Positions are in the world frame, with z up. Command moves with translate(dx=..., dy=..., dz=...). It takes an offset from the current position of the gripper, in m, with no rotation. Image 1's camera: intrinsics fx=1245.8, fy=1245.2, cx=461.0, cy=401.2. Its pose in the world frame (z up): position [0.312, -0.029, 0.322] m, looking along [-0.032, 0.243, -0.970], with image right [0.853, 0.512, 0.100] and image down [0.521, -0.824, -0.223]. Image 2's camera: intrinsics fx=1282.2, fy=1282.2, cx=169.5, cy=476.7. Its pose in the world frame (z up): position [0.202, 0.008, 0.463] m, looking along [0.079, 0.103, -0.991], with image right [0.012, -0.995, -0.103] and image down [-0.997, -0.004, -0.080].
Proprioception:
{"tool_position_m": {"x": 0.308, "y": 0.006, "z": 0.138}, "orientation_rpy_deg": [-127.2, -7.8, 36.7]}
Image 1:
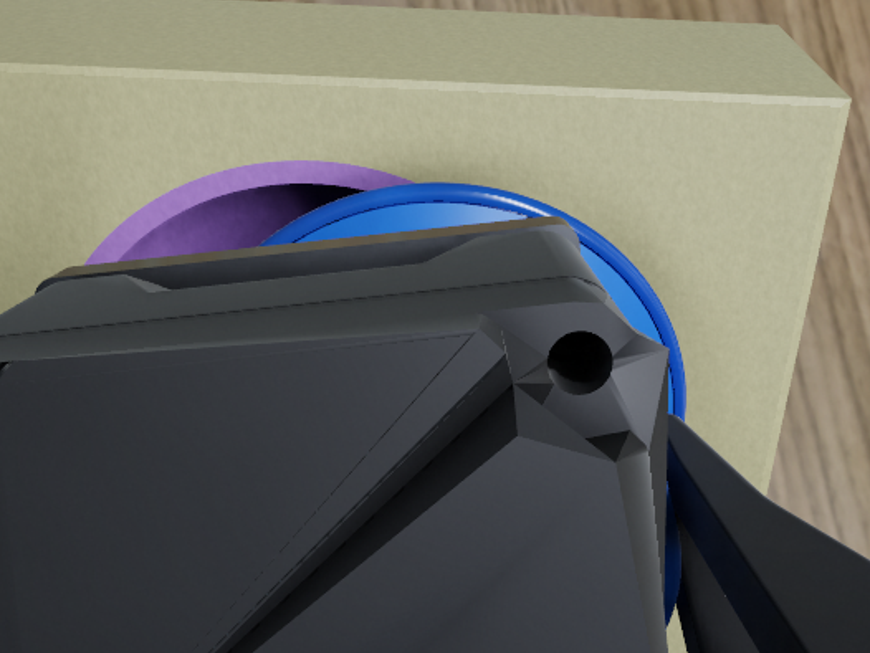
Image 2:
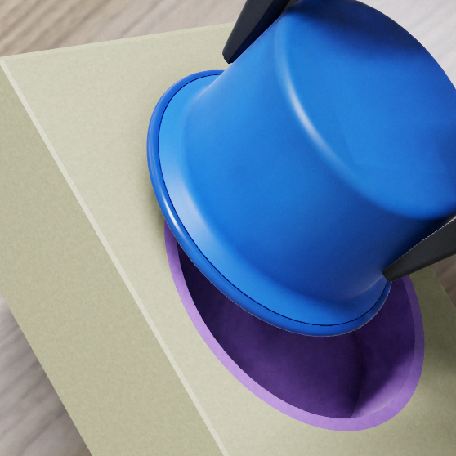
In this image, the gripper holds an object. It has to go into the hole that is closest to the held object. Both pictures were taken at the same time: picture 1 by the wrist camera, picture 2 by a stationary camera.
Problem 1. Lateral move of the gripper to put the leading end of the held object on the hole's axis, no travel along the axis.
translate(dx=-0.016, dy=-0.014, dz=-0.005)
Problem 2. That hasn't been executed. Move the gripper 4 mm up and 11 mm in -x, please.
translate(dx=-0.011, dy=0.000, dz=0.004)
